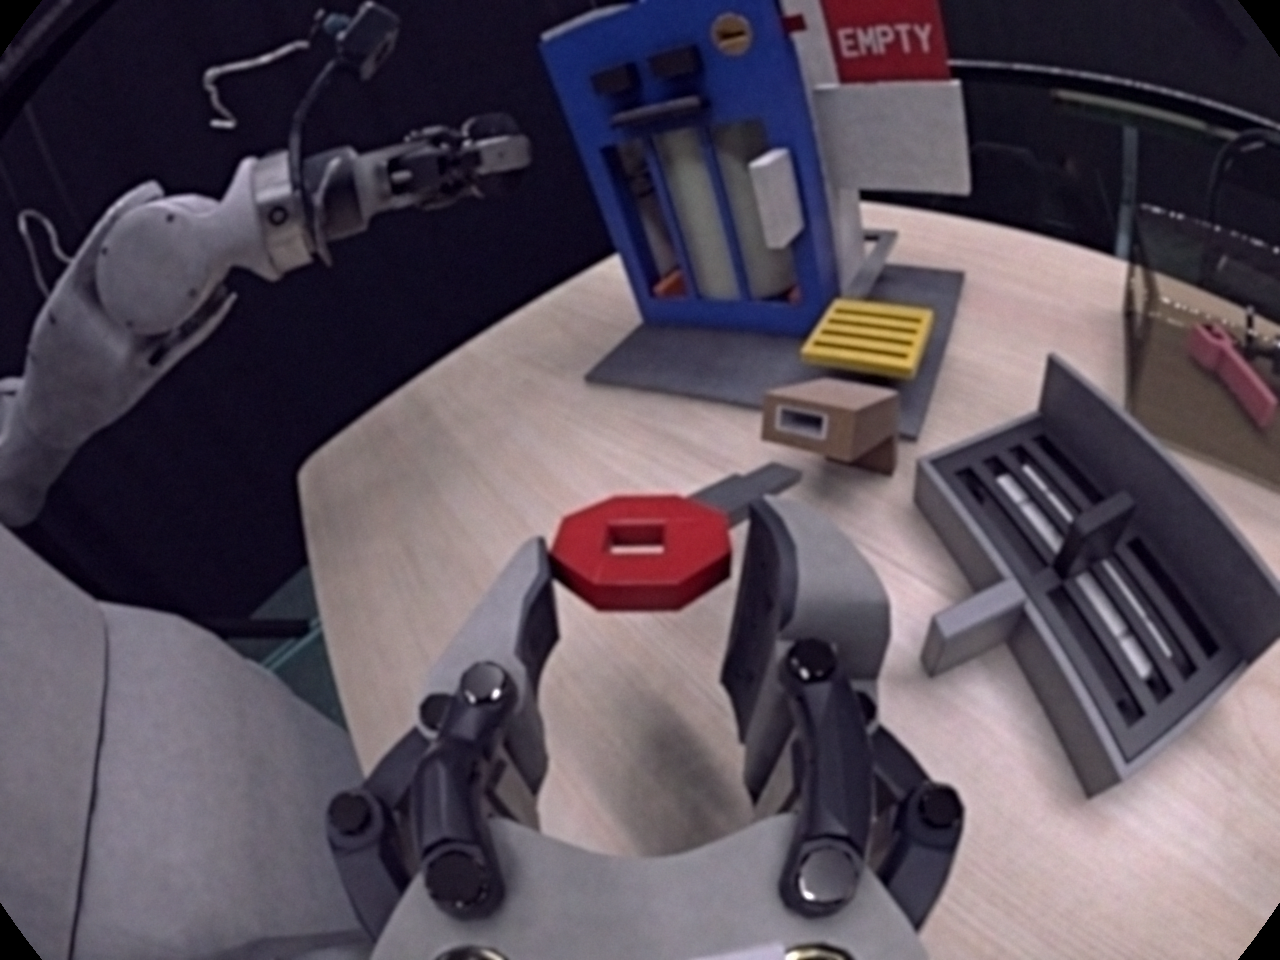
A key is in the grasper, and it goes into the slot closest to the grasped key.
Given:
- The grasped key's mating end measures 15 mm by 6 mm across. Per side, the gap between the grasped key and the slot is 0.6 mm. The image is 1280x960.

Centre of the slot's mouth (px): (800, 422)
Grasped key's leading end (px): (791, 468)
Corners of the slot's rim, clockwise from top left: (780, 407), (824, 416), (821, 437), (778, 427)
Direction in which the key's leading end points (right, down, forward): [0.74, -0.30, 0.59]

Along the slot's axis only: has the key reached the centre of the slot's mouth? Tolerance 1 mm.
No
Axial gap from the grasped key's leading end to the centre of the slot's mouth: 8 mm
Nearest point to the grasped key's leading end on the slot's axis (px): (790, 426)
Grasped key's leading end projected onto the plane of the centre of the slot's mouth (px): (801, 463)

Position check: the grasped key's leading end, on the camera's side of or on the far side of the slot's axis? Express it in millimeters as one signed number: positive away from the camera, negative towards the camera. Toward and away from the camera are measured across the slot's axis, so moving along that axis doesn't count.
6

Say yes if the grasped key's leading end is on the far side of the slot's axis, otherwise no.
Yes

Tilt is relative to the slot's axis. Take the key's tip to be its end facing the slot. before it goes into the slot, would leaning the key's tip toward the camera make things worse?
yes

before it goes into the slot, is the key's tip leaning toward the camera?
yes

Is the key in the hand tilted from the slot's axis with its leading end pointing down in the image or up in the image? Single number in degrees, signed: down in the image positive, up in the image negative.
-1.2

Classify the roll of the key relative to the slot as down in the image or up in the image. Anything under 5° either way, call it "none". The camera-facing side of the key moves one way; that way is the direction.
none
